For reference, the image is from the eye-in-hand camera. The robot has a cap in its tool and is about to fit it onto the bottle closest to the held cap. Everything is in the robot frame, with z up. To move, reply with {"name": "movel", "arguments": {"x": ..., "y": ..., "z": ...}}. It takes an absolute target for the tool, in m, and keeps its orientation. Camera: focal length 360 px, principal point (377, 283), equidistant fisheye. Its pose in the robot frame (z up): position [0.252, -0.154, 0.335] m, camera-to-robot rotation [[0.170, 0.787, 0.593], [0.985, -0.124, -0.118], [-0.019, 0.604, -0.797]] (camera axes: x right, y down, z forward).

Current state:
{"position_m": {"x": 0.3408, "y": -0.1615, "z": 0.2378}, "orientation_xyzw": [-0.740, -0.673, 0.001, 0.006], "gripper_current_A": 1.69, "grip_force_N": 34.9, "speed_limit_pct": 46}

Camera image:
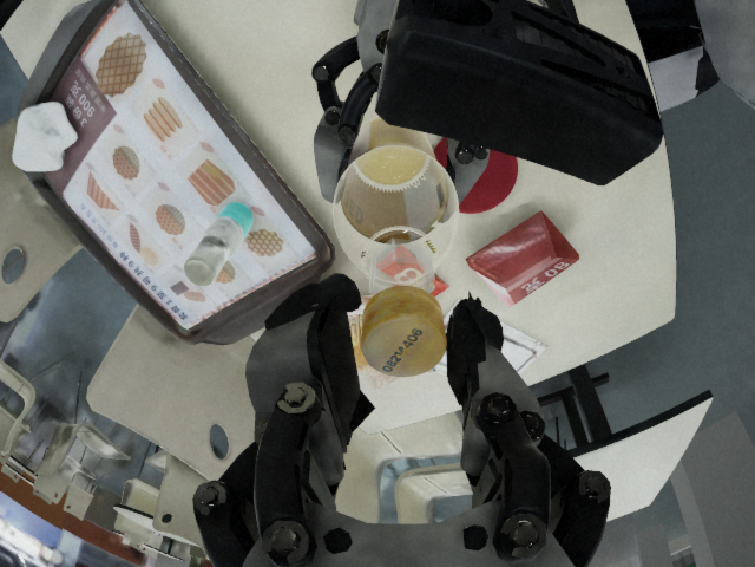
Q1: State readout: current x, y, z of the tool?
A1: {"x": 0.3408, "y": -0.1615, "z": 0.2378}

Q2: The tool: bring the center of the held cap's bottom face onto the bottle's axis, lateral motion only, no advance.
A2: {"name": "movel", "arguments": {"x": 0.3292, "y": -0.1602, "z": 0.2378}}
